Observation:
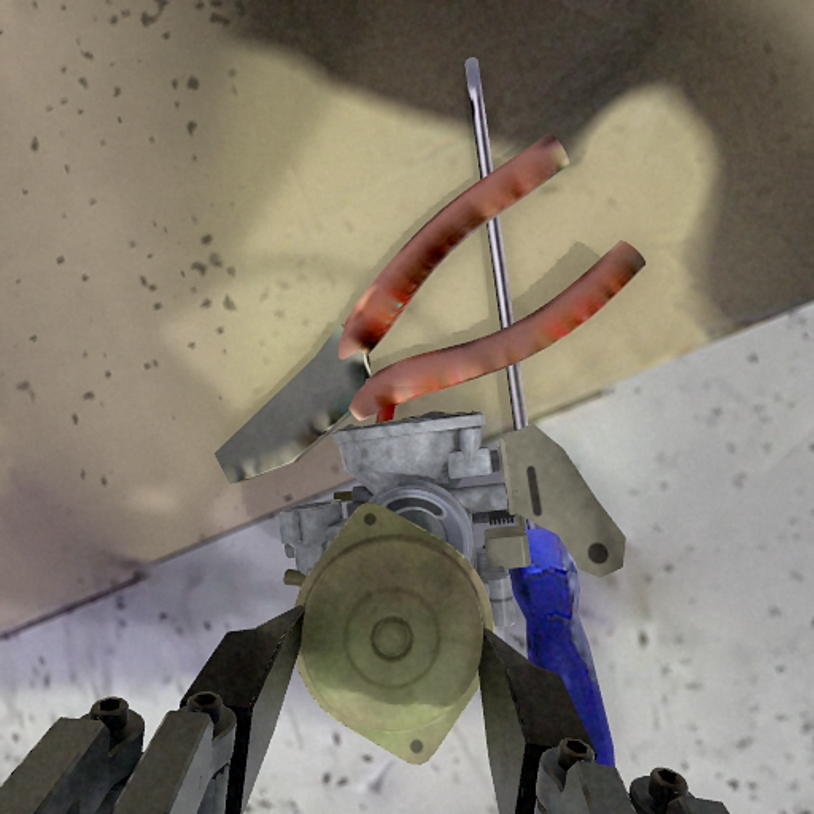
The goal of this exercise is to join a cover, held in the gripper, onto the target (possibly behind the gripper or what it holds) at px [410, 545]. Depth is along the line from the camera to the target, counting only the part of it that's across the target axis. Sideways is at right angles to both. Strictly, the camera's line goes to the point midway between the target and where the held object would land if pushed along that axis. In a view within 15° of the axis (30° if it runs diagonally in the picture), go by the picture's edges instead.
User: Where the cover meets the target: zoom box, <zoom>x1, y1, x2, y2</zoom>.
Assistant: <zoom>120, 384, 550, 814</zoom>
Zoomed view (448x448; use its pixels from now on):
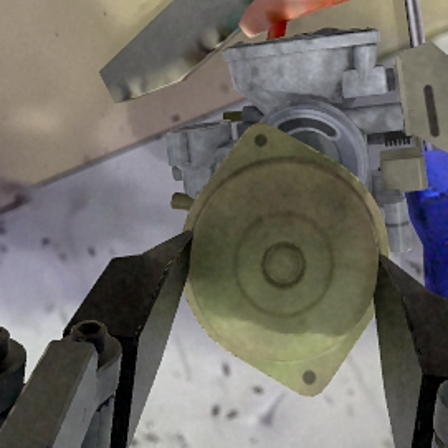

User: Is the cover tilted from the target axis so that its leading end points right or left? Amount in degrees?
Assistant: 3 deg left

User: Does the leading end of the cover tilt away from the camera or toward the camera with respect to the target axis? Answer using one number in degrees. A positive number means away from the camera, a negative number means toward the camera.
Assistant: +10

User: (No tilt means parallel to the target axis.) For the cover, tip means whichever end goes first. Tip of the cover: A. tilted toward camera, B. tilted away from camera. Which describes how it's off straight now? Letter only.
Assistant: B

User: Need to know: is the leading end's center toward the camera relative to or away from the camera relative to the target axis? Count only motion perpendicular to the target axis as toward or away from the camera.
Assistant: Away

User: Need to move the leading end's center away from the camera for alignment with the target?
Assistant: No

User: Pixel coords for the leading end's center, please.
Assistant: (284, 254)

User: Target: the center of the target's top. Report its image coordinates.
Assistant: (303, 167)

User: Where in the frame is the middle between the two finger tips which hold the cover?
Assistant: (284, 253)

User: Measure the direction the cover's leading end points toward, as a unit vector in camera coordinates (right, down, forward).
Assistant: [-0.01, 0.16, 0.99]

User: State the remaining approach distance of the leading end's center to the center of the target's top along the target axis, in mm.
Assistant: Unclear from nearly end-on: about 12 to 32 mm. A side view would help.

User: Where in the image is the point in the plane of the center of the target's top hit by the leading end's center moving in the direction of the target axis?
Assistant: (295, 226)
